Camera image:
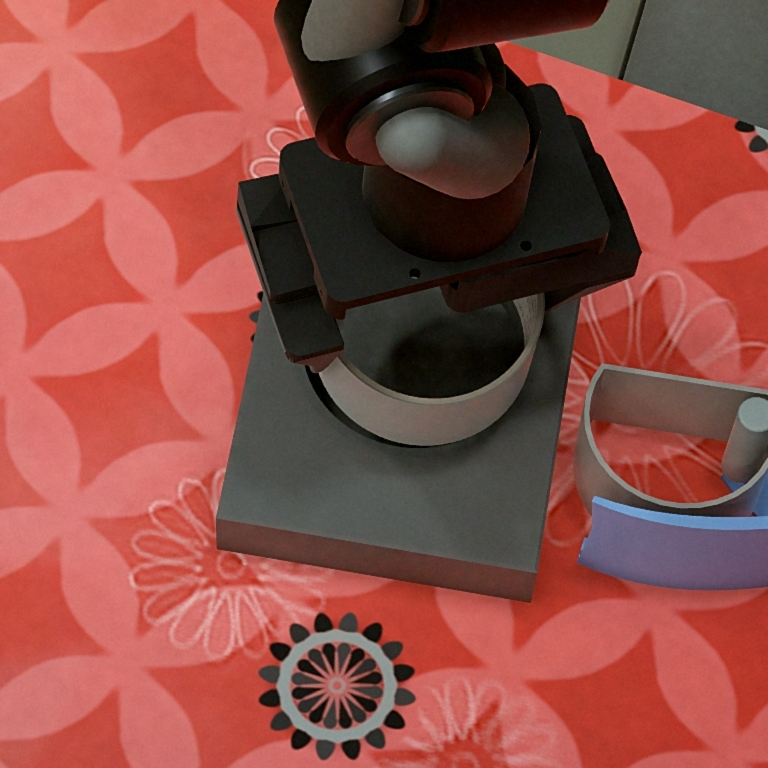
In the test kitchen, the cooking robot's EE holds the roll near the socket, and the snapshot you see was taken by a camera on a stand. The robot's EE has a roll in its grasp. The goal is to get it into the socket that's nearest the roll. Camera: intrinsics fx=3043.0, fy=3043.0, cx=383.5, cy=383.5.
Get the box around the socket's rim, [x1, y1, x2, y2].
[302, 246, 527, 448]

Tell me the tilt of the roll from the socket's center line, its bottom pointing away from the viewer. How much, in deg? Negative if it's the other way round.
6

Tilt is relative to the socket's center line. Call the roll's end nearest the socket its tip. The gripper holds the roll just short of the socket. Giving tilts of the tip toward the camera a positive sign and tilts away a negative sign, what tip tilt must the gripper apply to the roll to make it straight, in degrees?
+6°

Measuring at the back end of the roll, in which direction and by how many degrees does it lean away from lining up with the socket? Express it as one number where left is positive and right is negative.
-2°

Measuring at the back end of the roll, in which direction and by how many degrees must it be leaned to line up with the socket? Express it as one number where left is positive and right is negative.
+2°

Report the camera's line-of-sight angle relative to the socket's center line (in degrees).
27°

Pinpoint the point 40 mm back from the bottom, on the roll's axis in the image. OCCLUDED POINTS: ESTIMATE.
[430, 303]

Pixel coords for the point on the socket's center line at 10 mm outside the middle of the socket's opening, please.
[416, 333]

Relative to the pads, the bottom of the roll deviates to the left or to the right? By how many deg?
Right, 2°

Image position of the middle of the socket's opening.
[415, 345]

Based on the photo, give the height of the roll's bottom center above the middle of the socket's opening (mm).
15.8 mm

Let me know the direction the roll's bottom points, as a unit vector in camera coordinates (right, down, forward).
[-0.06, 0.34, 0.94]

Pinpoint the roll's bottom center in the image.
[422, 341]

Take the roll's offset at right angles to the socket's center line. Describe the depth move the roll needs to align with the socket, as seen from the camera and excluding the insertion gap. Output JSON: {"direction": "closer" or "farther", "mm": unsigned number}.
{"direction": "farther", "mm": 6.0}

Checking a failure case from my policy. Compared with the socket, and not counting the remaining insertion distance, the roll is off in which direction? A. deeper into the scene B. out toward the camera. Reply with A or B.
B

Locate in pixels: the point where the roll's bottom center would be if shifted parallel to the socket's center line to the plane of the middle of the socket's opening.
[420, 360]
